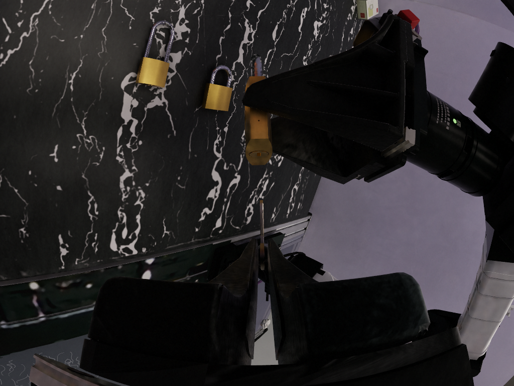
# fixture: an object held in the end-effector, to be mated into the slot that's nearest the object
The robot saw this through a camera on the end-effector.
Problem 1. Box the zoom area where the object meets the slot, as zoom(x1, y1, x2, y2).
zoom(210, 130, 360, 280)
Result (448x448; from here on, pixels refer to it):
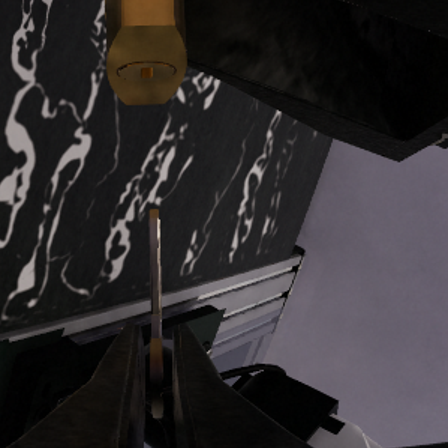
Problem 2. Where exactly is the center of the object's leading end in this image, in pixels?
x=154, y=209
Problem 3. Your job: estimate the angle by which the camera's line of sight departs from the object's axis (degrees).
87.6 degrees
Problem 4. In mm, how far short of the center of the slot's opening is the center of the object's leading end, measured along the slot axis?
26.1 mm
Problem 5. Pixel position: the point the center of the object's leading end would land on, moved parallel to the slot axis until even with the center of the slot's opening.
x=149, y=82
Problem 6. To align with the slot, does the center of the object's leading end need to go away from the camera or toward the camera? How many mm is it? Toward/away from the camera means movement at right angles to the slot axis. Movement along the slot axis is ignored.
toward, 6.7 mm
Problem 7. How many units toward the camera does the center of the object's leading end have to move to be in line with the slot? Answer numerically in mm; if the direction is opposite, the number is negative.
6.7
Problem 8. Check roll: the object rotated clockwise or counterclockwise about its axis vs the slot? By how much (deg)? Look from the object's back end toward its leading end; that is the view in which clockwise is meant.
counterclockwise, 4.5 degrees
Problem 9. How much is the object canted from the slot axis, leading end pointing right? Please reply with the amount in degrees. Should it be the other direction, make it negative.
0.7
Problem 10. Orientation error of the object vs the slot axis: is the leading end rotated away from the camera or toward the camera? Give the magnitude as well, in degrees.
toward, 4.9 degrees
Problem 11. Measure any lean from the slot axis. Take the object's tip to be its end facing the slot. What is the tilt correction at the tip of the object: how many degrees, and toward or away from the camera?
4.9° away from the camera
